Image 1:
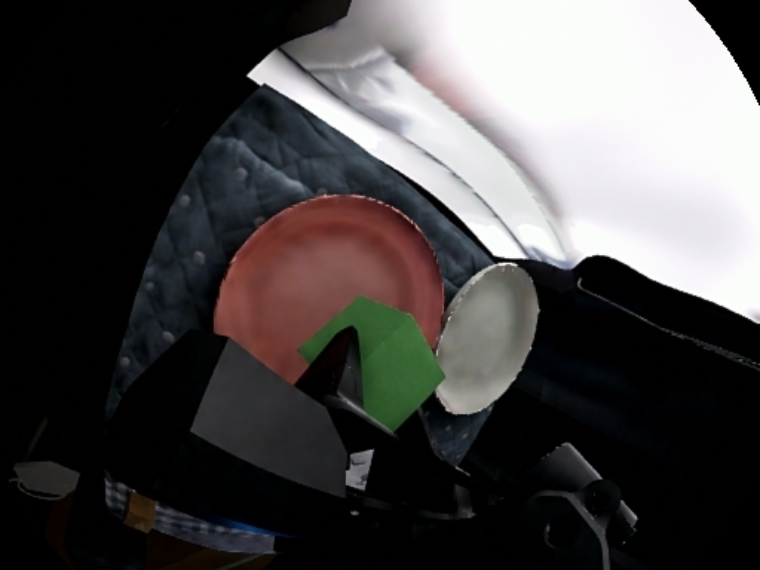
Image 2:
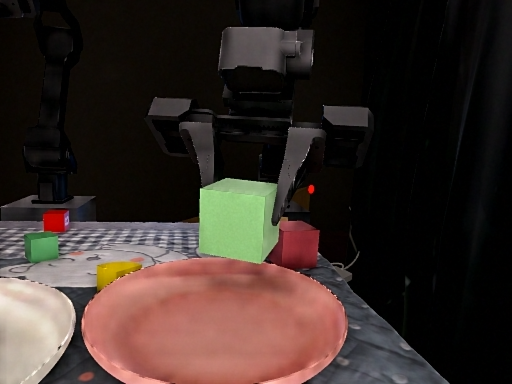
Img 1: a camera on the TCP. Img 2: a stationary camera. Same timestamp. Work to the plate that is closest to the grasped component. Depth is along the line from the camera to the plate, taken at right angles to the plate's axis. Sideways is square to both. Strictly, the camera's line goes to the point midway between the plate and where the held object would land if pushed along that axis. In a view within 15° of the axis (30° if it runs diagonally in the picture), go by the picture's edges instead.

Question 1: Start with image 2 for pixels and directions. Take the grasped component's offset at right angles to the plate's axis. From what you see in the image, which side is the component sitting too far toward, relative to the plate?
The right
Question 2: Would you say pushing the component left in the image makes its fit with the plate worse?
No
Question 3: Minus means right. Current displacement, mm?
-14.4 mm
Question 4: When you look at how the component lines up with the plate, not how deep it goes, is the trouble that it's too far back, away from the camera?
Yes
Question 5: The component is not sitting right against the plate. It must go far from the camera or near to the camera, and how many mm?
Near to the camera, by 7.8 mm.
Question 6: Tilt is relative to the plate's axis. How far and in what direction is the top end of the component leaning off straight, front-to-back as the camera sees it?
4° toward the camera
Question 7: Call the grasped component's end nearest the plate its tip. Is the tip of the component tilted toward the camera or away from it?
away
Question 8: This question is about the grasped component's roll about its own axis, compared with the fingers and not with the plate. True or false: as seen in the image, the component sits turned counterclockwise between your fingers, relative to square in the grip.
False
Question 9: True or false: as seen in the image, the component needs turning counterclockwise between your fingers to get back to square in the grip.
True
